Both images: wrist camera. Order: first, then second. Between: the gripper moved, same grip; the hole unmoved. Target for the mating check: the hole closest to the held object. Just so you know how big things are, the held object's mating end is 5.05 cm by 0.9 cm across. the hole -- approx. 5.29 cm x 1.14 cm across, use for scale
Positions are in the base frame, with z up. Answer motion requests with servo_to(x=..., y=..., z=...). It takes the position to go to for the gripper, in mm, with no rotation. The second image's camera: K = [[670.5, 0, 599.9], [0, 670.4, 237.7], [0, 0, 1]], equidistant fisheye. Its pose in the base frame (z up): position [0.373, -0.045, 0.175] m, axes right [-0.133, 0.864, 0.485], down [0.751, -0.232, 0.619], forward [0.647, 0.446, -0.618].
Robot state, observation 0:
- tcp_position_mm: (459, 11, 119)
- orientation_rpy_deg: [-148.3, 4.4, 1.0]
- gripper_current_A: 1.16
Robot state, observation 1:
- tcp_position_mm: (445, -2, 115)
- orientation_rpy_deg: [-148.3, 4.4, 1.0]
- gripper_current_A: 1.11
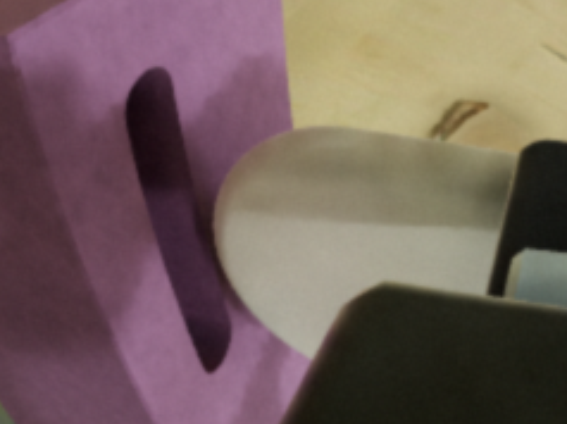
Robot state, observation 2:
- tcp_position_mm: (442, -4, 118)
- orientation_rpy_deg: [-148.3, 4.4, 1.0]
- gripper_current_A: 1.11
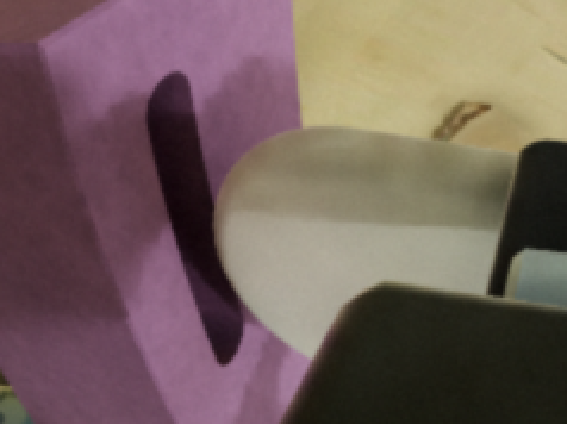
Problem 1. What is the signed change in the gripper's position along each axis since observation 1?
(-3, -2, 3)

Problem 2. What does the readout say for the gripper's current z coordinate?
118
